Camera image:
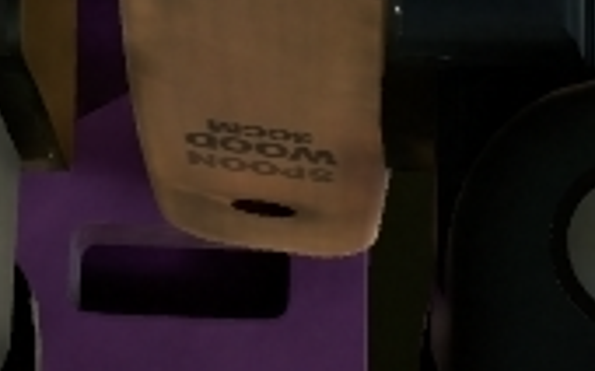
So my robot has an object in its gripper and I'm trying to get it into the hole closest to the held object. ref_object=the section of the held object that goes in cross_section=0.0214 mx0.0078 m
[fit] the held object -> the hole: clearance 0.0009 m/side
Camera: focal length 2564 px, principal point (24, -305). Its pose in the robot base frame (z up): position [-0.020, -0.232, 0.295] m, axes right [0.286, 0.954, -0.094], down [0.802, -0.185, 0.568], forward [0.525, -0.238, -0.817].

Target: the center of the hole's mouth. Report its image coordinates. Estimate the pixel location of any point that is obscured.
(178, 270)
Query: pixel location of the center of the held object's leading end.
(271, 215)
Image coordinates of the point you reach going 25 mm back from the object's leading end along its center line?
(268, 158)
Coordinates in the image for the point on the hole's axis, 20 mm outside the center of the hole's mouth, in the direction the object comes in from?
(167, 233)
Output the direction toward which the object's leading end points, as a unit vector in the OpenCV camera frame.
[0.10, 0.39, 0.91]
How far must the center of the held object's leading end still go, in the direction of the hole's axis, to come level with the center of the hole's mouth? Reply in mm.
Unclear from nearly end-on: about 8 to 37 mm. A look from the side would help.
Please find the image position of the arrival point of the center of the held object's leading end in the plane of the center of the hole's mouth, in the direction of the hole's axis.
(274, 243)
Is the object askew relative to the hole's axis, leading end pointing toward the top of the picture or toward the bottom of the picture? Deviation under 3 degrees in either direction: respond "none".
none
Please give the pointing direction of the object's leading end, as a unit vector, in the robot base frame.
[0.82, -0.20, -0.53]
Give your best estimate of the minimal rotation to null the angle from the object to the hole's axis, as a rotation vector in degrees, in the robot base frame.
[0, 0, 1]
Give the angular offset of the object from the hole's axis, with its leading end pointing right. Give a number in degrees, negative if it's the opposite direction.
-1
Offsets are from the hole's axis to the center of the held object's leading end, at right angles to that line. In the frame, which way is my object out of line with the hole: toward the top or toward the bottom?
top
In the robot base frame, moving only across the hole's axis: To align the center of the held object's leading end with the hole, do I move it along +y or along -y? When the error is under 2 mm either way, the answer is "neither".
-y
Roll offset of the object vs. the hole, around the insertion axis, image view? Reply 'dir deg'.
cw 6
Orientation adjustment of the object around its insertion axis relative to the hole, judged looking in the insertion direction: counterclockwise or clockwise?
counterclockwise
